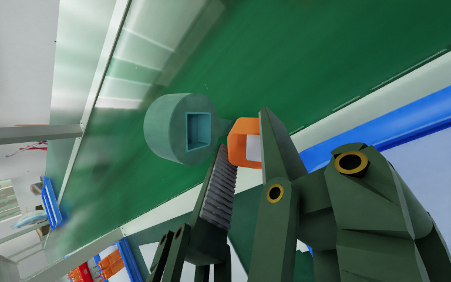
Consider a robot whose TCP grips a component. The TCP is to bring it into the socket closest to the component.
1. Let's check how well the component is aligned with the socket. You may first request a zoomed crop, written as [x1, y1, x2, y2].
[170, 90, 300, 220]
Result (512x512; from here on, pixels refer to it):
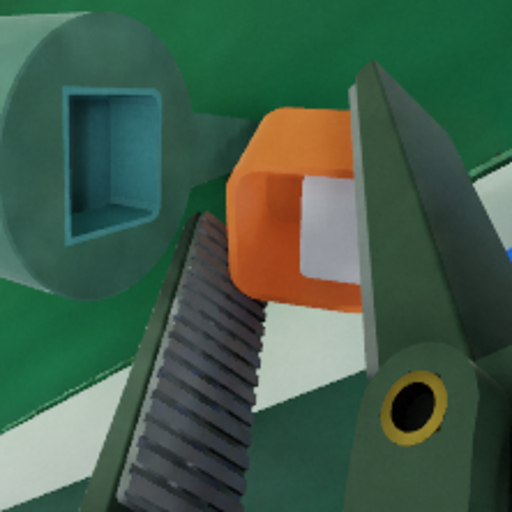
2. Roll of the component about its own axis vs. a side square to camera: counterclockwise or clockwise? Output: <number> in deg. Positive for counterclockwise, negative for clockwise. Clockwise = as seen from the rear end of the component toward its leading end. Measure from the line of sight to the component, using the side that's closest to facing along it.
30.0
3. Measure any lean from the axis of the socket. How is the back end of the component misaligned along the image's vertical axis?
Tilted up
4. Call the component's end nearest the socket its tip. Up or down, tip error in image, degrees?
Down 2.8°
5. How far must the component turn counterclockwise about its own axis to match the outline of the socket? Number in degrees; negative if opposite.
-18.6
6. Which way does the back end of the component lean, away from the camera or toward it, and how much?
Away from the camera, 15.3 degrees.
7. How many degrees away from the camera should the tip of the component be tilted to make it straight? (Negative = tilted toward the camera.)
15.3°
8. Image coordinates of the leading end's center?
(246, 195)
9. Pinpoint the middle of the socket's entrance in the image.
(117, 161)
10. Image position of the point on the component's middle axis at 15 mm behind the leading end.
(311, 201)
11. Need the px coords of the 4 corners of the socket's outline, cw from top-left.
(68, 94), (158, 94), (156, 214), (70, 238)
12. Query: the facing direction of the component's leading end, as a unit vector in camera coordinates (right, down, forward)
[-0.96, -0.10, 0.27]
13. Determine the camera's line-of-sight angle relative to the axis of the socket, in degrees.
48.6
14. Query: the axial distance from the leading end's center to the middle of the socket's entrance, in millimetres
36.7
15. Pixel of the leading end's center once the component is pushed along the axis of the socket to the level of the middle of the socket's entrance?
(124, 177)
